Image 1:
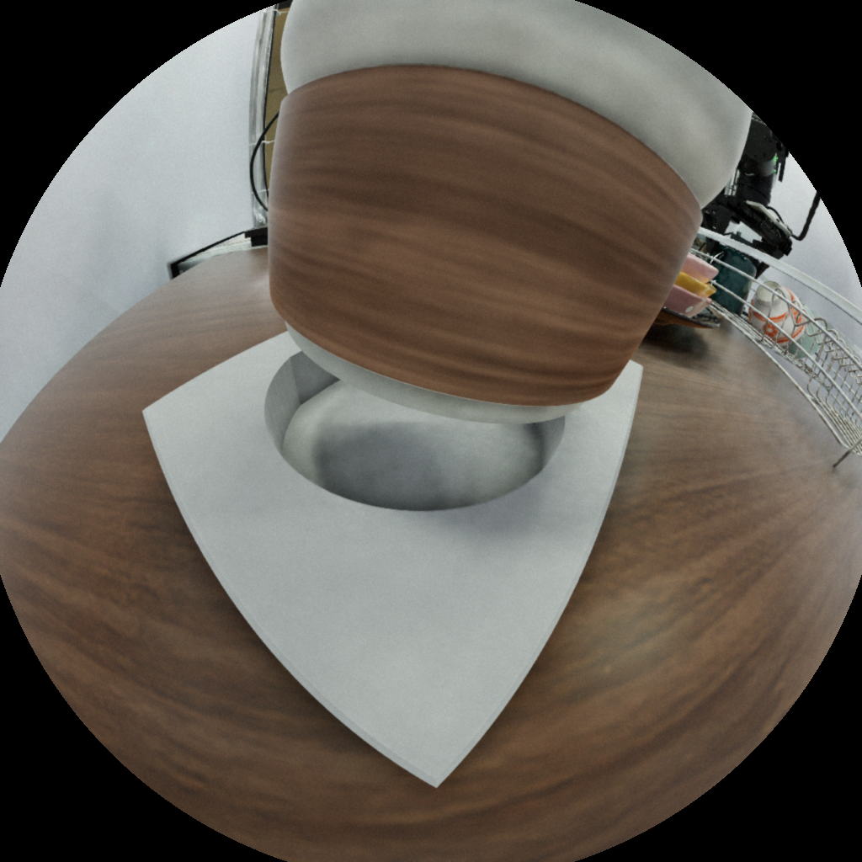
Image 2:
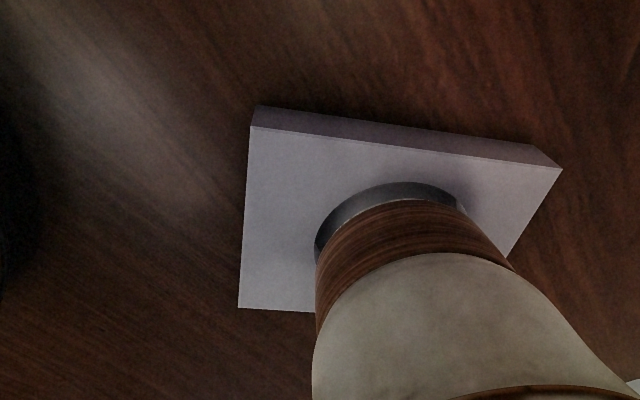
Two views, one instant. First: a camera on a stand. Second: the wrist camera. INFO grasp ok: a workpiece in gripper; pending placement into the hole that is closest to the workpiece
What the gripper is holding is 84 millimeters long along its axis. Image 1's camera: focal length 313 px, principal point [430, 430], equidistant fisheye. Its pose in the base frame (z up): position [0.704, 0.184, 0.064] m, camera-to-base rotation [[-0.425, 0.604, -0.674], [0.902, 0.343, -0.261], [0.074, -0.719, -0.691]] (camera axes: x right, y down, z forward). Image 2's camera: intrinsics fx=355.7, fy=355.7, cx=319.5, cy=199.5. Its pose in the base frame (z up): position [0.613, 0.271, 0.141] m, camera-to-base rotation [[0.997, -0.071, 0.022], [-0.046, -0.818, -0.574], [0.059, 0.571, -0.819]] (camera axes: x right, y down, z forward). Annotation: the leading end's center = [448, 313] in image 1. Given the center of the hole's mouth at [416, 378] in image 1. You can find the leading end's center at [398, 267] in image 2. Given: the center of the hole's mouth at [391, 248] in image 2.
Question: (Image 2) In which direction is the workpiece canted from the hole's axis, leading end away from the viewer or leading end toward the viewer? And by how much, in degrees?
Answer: 8° away

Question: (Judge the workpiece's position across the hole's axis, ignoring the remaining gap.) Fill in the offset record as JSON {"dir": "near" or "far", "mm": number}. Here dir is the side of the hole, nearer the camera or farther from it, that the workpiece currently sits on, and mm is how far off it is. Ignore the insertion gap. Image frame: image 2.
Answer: {"dir": "near", "mm": 5.7}
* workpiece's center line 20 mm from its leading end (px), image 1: [474, 221]
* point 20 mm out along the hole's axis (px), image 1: [421, 298]
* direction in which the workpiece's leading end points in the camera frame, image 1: [-0.21, 0.67, 0.71]
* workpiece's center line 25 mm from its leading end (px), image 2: [415, 312]
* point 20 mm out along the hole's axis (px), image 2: [402, 281]
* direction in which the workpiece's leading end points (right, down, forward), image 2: [-0.04, -0.45, 0.89]
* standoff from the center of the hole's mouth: 17.3 mm
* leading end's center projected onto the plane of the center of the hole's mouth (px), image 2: [389, 239]
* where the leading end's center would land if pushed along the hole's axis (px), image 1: [440, 381]
